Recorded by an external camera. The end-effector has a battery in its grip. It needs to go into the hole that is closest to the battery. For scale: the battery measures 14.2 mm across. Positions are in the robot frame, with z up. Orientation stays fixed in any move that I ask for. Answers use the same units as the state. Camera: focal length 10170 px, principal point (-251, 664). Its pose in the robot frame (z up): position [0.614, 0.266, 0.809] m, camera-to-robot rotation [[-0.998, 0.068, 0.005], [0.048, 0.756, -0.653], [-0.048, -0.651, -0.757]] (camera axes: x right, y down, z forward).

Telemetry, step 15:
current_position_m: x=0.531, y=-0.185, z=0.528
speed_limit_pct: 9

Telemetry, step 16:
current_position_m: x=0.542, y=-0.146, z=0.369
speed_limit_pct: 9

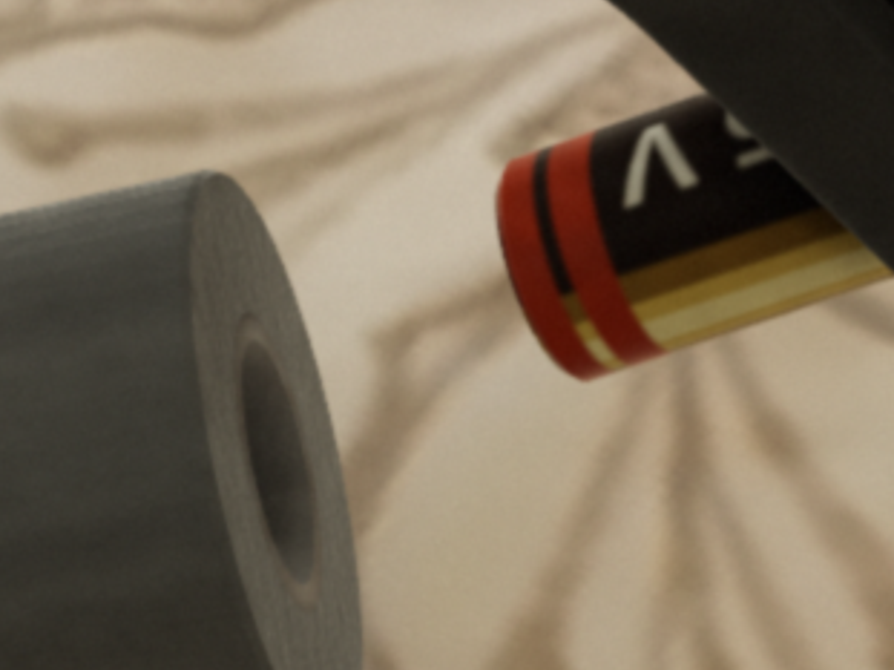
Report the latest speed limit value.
9%
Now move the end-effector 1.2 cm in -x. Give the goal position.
x=0.530, y=-0.146, z=0.369
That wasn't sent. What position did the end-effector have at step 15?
x=0.531, y=-0.185, z=0.528
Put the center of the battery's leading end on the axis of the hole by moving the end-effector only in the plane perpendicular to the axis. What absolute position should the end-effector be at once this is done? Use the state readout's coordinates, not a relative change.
x=0.539, y=-0.145, z=0.359
